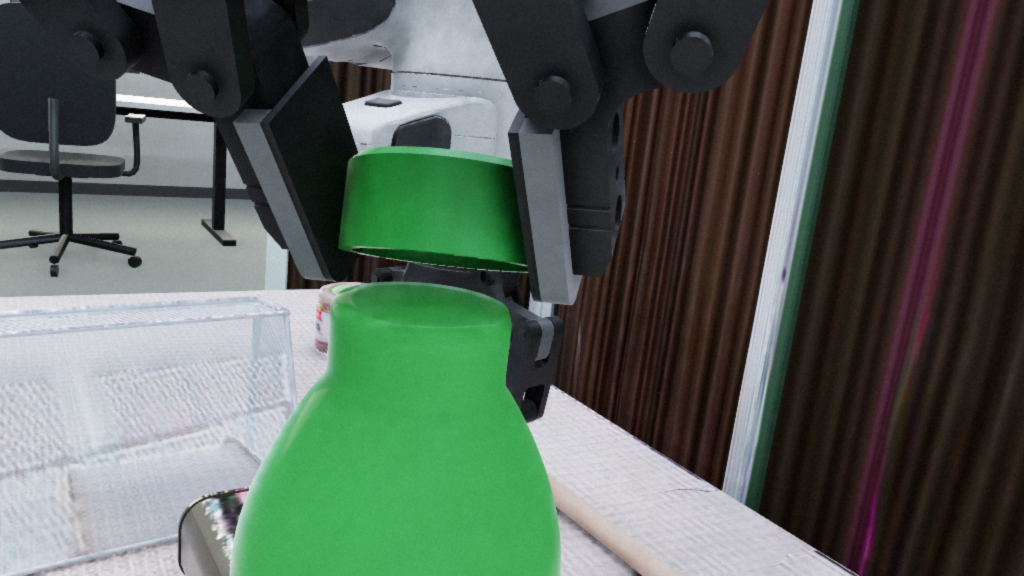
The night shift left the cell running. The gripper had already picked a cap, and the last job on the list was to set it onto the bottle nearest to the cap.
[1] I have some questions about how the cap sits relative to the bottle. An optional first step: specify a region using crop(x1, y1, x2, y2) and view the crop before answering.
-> crop(320, 120, 640, 440)
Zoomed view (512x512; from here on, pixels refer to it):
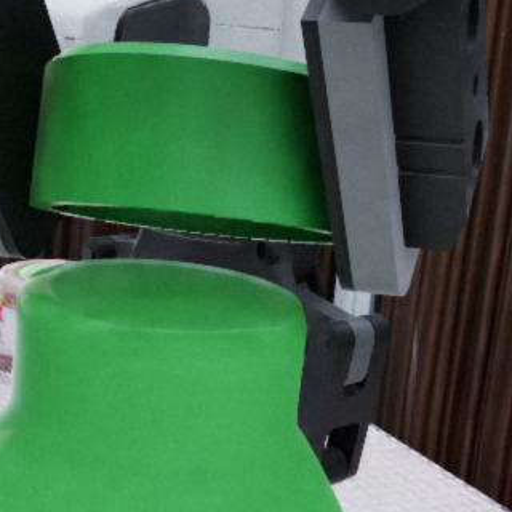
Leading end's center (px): [200, 225]
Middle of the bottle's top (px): [165, 292]
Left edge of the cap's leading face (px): [30, 205]
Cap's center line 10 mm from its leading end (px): [209, 141]
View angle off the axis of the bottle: 75°
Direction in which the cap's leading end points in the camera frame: [-0.11, 0.99, -0.03]
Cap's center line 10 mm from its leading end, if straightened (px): [208, 141]
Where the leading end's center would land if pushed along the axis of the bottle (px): [194, 288]
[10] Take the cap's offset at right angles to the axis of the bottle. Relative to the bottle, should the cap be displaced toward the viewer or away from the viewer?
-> Toward the viewer
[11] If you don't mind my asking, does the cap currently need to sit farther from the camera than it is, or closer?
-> closer
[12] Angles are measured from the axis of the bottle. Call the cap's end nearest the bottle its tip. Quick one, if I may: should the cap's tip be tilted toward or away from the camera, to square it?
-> Away
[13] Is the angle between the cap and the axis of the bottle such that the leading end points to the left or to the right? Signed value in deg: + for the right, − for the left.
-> -1
